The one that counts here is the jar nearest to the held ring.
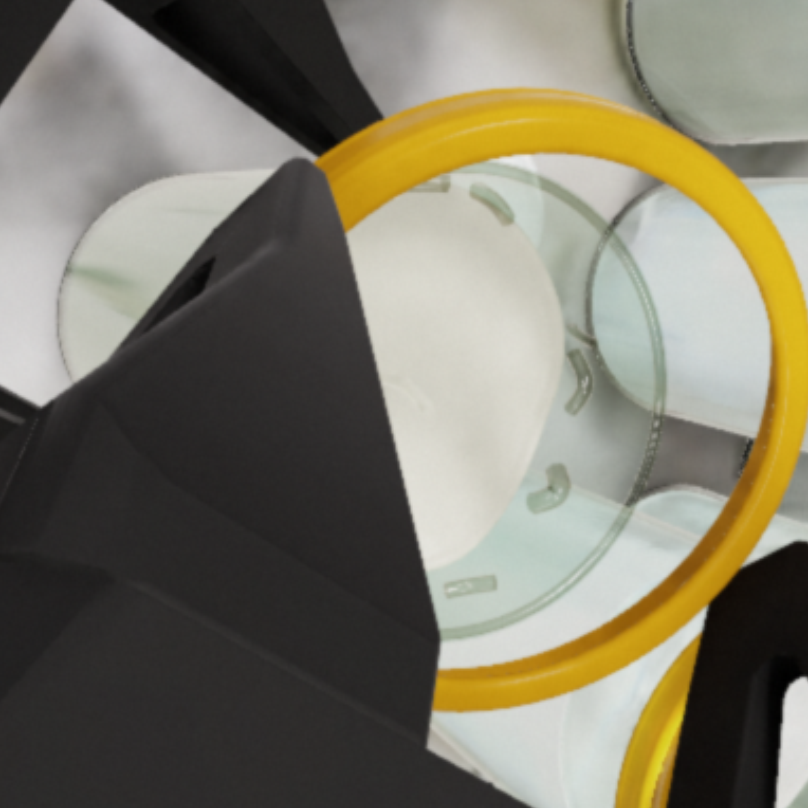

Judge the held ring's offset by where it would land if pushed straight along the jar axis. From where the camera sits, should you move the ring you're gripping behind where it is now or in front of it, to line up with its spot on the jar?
Behind
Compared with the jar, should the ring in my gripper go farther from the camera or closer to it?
It should go farther from the camera.
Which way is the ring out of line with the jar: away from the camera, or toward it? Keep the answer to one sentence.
It is out of line toward the camera.
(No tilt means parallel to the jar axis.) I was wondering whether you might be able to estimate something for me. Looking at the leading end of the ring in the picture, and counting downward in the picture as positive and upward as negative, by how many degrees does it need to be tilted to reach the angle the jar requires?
+15°
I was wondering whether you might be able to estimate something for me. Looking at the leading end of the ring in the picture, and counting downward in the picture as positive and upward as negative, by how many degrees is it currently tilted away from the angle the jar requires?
-15°
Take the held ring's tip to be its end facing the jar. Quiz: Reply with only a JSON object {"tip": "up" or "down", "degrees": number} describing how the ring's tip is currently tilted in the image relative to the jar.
{"tip": "up", "degrees": 15}
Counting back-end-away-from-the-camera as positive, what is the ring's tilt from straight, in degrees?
-4 degrees
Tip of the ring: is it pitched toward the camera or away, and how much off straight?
Away, 4°
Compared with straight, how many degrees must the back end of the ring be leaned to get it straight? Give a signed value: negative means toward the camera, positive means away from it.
+4°
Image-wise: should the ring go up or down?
Down
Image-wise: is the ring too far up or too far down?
Too far up
